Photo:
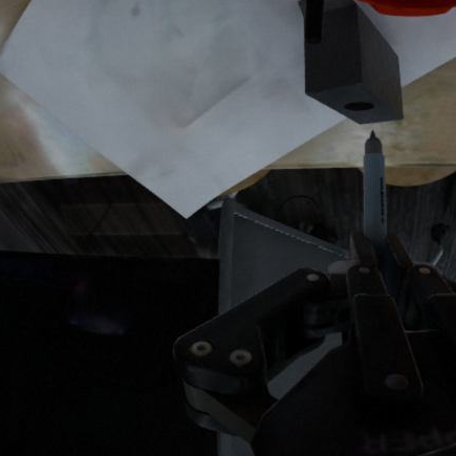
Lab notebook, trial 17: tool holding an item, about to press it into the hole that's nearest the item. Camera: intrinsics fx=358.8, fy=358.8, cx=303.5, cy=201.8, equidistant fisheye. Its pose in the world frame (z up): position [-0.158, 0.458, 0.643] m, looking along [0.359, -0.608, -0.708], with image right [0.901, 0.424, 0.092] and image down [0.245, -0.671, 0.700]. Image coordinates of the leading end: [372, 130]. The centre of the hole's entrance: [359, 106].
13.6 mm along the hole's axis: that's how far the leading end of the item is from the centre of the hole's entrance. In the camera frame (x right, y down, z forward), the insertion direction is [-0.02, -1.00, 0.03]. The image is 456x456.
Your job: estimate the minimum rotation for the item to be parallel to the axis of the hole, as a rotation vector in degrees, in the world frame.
[12, 9, 3]
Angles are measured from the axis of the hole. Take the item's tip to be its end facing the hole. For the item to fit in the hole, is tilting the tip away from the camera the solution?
No
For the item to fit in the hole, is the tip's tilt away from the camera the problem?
Yes
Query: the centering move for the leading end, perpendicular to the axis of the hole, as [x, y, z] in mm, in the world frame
[-3.9, -4.7, -2.9]
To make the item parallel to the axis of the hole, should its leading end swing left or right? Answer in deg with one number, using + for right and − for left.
0
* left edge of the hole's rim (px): [343, 107]
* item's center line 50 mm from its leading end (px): [375, 228]
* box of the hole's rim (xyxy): [343, 101, 374, 110]
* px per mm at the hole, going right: 1.9
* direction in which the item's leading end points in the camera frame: [0.04, -0.96, 0.29]
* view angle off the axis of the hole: 73°
